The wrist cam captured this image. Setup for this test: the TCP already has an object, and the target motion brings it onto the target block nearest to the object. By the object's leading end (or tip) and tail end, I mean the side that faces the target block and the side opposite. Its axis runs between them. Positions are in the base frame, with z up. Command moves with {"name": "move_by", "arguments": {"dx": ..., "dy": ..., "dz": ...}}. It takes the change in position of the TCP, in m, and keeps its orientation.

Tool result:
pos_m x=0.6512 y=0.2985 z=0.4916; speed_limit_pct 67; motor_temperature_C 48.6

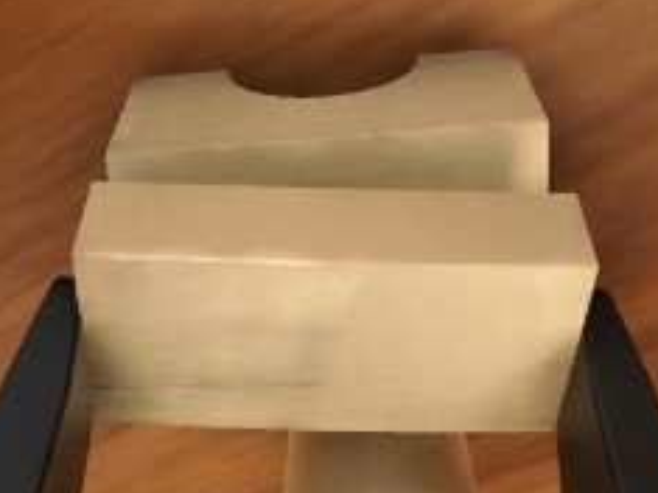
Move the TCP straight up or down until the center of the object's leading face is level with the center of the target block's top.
{"name": "move_by", "arguments": {"dx": 0.0000, "dy": 0.0000, "dz": -0.0118}}
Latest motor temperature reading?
48.6 C
